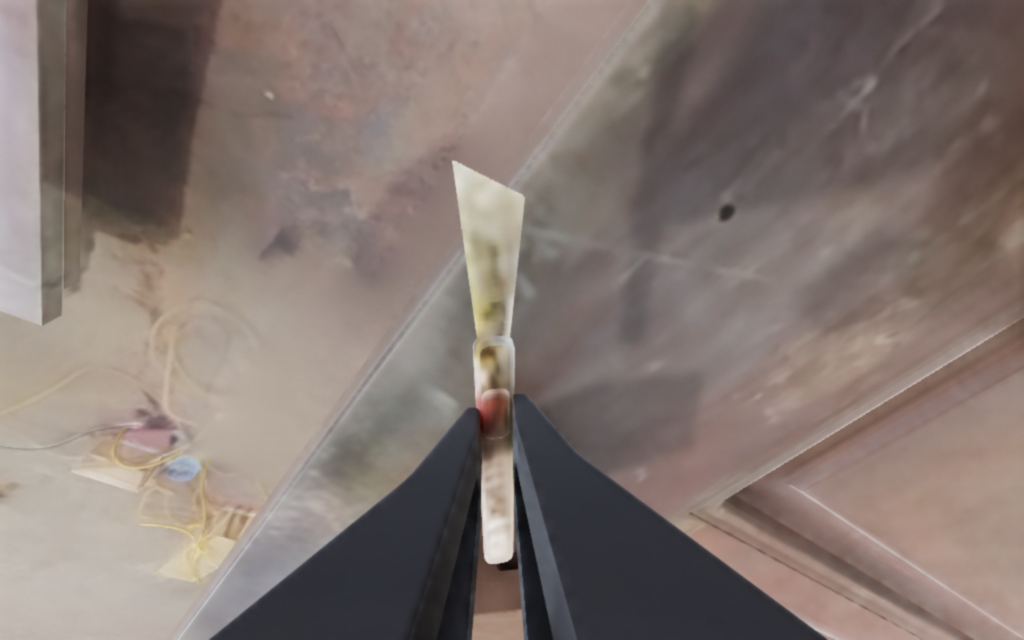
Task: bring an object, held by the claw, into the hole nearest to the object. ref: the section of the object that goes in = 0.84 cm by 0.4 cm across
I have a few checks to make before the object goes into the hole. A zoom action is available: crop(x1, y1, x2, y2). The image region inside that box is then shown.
crop(380, 440, 580, 640)
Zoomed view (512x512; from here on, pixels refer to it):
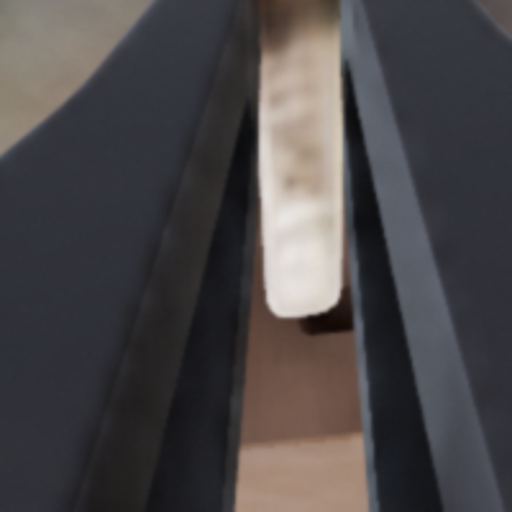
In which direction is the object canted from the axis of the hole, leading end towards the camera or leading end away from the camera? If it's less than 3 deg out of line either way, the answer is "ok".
ok
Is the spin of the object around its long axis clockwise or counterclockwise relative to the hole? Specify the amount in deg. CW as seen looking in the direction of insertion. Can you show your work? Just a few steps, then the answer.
Across its leading end, its midline runs from [271, 307] to [336, 297]
Matched to the hole, that would run from [271, 303] to [336, 301]
So it's rolled about 7° counterclockwise
Answer: Counterclockwise, 7 deg
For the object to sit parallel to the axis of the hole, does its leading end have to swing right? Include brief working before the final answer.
Leading end at [303, 302]
30 mm back along its center line: [299, 124]
If it were straight, that would be at [258, 139]
The difference has a component of 43.6 px right
At about 10.29 px/mm, that's 43.6 / 10.29 = 4.2 mm
Its rear end leans asin(4.2 / 30) = 8° that way, so its leading end points left
Answer: Yes
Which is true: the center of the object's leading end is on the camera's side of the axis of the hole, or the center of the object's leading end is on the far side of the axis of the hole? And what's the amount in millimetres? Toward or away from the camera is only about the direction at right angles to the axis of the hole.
Camera's side, 8.3 mm
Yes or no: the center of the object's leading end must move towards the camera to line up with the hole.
No
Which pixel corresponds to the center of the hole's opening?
[336, 309]
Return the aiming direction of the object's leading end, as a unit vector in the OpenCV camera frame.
[0.00, 0.88, 0.48]
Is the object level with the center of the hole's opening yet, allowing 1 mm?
No
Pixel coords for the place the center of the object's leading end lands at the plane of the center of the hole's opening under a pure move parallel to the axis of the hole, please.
[327, 385]
